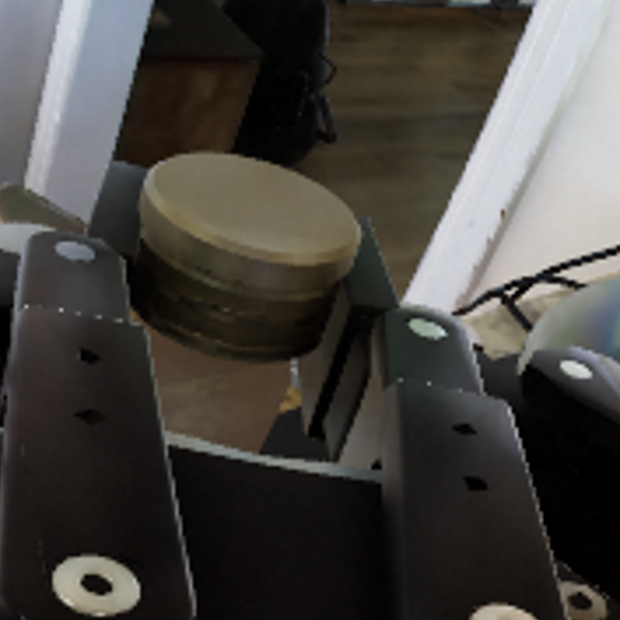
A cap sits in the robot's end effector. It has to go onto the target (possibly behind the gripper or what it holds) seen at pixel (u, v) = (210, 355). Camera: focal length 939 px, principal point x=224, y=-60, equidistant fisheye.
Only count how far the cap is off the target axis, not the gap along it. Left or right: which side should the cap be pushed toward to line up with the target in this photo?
right
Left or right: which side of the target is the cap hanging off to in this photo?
left
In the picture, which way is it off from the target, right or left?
left
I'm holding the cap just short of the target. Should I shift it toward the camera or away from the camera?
I should shift it toward the camera.
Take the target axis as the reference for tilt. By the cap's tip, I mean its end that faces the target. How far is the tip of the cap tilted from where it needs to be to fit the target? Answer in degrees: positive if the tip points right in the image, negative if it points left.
+3°
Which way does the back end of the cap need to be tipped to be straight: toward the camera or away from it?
The back end needs to be tipped toward the camera.
